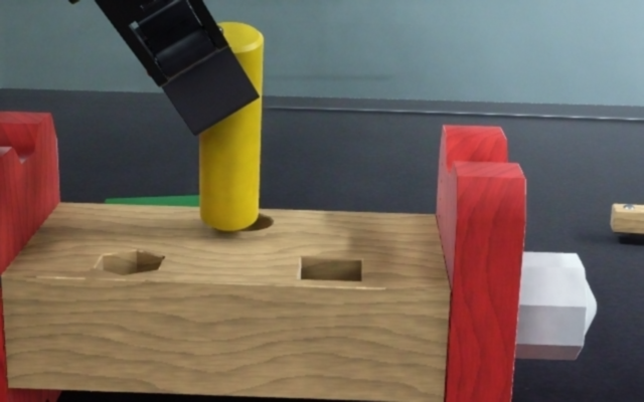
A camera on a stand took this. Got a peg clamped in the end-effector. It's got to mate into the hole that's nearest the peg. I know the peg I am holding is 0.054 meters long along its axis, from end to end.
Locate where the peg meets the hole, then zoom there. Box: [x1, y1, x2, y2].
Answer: [100, 50, 330, 280]
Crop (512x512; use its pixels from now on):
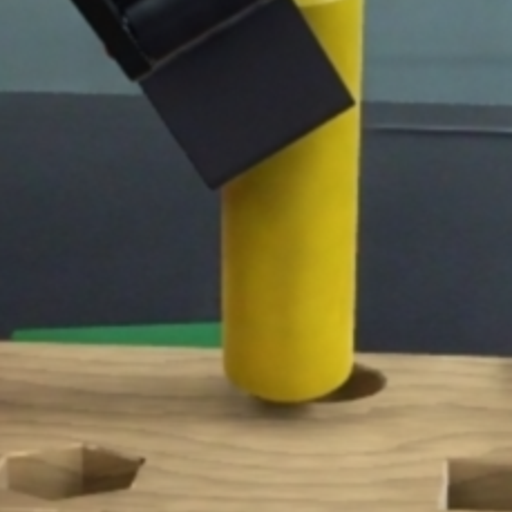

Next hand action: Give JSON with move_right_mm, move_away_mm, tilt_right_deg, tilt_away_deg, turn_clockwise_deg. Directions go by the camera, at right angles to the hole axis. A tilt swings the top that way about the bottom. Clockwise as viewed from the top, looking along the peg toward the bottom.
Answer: {"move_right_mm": 3.8, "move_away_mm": 7.8, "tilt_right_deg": -1, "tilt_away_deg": 17, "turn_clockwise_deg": 0}
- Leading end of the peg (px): [287, 369]
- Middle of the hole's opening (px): [318, 381]
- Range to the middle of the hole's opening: 32.2 cm
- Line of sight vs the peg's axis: 55°
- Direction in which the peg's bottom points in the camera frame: [-0.06, 0.82, 0.56]
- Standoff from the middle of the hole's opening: 4.2 mm
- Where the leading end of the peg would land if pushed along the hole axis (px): [287, 401]
